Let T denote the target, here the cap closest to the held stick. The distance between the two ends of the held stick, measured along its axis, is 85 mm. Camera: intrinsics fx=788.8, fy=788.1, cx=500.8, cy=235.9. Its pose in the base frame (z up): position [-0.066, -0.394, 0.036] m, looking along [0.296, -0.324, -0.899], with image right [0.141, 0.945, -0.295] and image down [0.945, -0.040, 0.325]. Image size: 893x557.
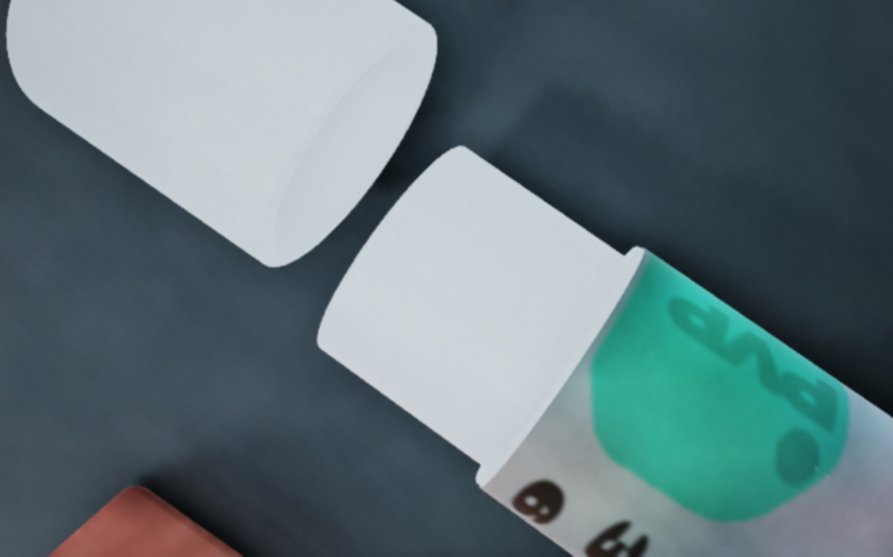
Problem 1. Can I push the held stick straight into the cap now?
Not yet. Shift the held stick 4.8 mm up in the image and 1.5 mm closer to the camera. Then slide it straight in.

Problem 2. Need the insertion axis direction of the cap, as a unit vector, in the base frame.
[-0.63, -0.78, 0.00]

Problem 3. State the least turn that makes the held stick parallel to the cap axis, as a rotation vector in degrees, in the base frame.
[-1, 1, 0]

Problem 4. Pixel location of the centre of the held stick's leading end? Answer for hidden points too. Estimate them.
[394, 246]

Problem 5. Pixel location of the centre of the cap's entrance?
[355, 149]

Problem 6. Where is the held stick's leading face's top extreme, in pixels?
[464, 147]

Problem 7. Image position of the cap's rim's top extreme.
[426, 47]

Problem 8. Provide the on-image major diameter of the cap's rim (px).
252 px

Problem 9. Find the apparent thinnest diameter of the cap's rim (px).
72 px

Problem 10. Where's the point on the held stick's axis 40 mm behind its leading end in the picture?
[804, 536]

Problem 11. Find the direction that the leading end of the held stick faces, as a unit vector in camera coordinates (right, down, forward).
[-0.82, -0.57, 0.08]

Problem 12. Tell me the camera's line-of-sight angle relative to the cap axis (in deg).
74°

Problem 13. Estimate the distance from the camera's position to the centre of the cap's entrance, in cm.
6.6 cm

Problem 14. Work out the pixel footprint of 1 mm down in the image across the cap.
12.2

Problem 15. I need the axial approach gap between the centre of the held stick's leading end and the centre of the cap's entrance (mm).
6.9 mm

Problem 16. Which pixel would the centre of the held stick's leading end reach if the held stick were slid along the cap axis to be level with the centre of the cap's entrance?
[326, 200]

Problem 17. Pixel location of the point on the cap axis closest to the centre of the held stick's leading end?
[425, 196]

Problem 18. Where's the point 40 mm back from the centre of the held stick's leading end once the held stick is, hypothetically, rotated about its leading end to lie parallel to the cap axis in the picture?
[805, 528]
